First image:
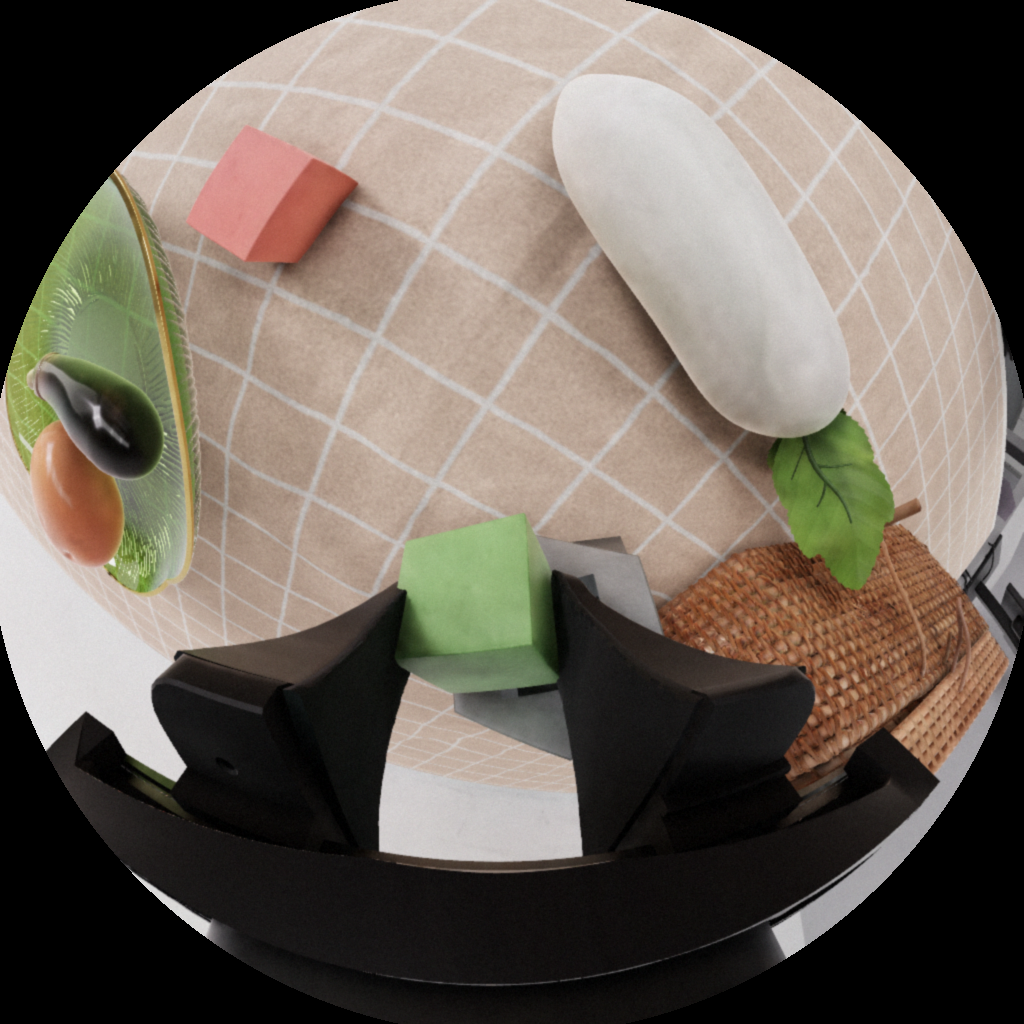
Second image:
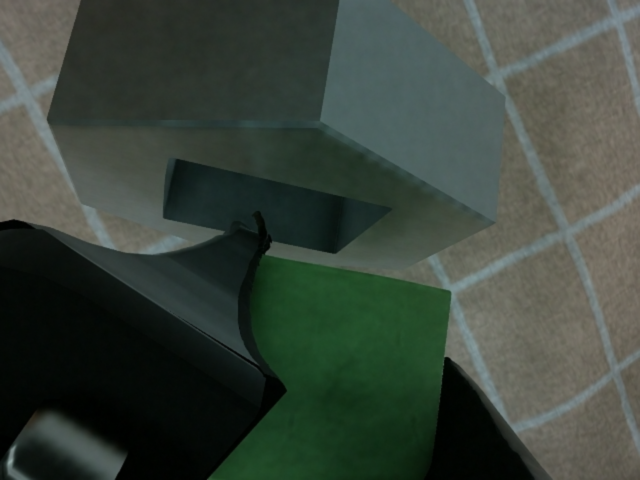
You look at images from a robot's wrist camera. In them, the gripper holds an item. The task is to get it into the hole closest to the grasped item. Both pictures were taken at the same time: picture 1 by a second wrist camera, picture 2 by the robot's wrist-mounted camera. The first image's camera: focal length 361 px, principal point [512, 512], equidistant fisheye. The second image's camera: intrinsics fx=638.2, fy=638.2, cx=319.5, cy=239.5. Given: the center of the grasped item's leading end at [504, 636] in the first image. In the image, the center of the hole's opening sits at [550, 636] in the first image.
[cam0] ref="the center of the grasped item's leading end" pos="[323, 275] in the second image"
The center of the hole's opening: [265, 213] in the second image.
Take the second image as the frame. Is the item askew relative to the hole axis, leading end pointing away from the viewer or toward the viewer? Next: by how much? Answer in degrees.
Toward, 5°

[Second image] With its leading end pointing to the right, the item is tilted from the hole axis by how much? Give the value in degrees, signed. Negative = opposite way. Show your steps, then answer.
Leading end at [323, 275]
30 mm back along its center line: [297, 446]
If it were straight, that would be at [297, 447]
The difference has a component of 0.3 px to the right
At about 5.87 px/mm, that's 0.3 / 5.87 = 0.1 mm
Its back end leans asin(0.1 / 30) = 0° that way
=> 0

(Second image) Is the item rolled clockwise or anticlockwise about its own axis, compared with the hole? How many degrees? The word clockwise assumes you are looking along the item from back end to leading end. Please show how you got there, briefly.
Across its leading end, its midline runs from [228, 257] to [410, 292]
Matched to the hole, that would run from [228, 258] to [412, 292]
So it's rolled about 3° clockwise
=> Clockwise, 3°

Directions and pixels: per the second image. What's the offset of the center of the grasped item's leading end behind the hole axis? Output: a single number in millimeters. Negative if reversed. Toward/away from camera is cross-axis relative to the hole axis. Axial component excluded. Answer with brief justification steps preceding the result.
The second image: leading end at [323, 275], hole at [265, 213]
The first image: leading end at [504, 636], hole at [550, 636]
Let g be the gap along the axis, d the offset away from the second image's camera, and s the offset to the right in the second image
s ≈ 12.2 mm
In the second image it looks 9.1 mm out along the axis: 0.96 g + 0.29 d - 0.02 s = 9.1
In the first image it looks 7.8 mm out along the axis: 0.33 g + 0.91 d + 0.25 s = 7.8
Solving: g = 9.2 mm, d = 1.9 mm
=> +1.9
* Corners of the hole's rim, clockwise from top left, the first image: [491, 598], [593, 573], [618, 676], [501, 699]
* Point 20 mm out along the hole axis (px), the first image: [535, 616]
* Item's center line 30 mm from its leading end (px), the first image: [463, 592]
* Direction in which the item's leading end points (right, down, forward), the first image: [0.31, 0.62, 0.72]
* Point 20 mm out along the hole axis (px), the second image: [245, 322]
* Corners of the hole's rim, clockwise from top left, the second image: [165, 156], [394, 208], [335, 254], [162, 218]
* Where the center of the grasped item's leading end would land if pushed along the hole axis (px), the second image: [330, 227]
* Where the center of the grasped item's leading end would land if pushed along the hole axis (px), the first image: [513, 644]

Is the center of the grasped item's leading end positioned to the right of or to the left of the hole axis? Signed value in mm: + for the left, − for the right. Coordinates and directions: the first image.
+12.2

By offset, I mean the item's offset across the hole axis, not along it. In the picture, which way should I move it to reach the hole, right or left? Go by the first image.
right
